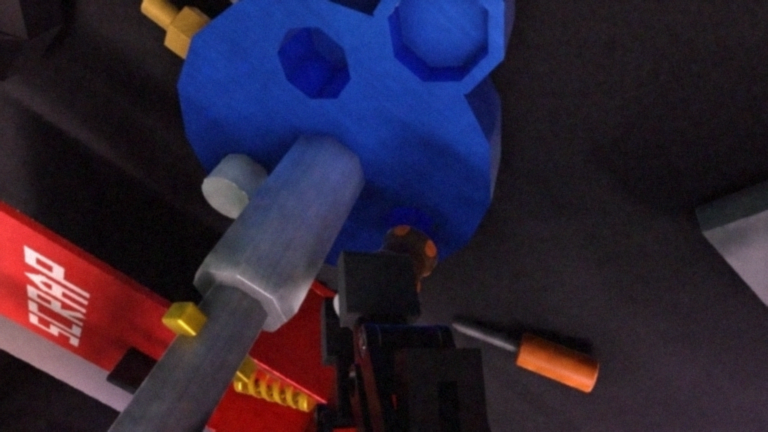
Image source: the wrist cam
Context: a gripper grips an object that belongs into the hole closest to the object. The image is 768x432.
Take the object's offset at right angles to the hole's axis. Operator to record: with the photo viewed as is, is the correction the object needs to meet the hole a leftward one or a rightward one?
Leftward

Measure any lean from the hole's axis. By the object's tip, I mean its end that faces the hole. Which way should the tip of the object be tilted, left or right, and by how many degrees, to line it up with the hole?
Left, 12 degrees

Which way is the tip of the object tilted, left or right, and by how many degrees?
Right, 12 degrees
